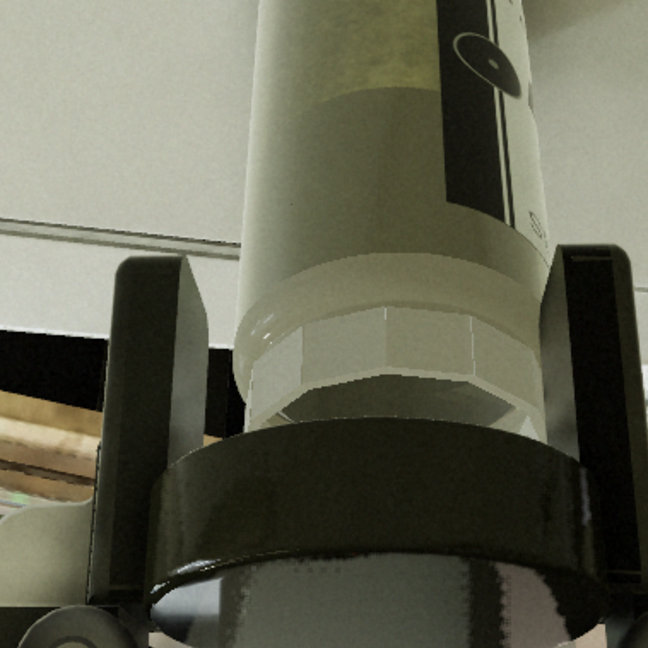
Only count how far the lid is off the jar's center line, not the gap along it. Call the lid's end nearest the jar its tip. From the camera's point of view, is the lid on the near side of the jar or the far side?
The near side.

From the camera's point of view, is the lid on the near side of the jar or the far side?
The near side.

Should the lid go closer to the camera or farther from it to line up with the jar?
Farther

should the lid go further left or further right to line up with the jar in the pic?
further right

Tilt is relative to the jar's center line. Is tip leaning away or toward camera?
toward

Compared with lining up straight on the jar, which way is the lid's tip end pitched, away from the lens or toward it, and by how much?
Toward the lens, 8.8°
